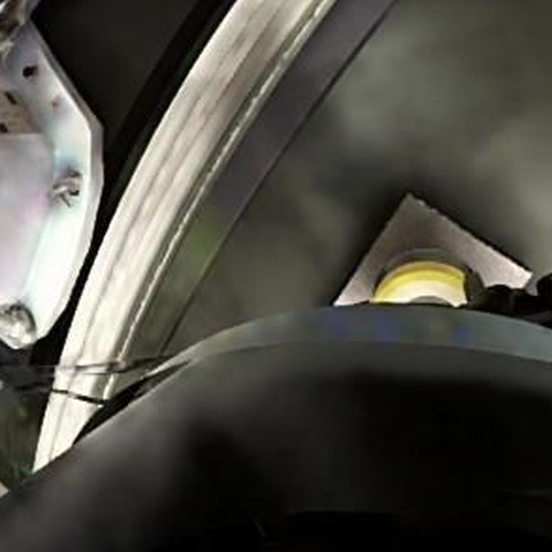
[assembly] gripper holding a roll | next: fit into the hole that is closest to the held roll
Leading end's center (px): [428, 309]
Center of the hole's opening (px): [427, 295]
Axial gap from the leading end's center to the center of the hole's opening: 14.9 mm
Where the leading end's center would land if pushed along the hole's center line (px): [426, 296]
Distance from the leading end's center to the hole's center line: 0.4 mm
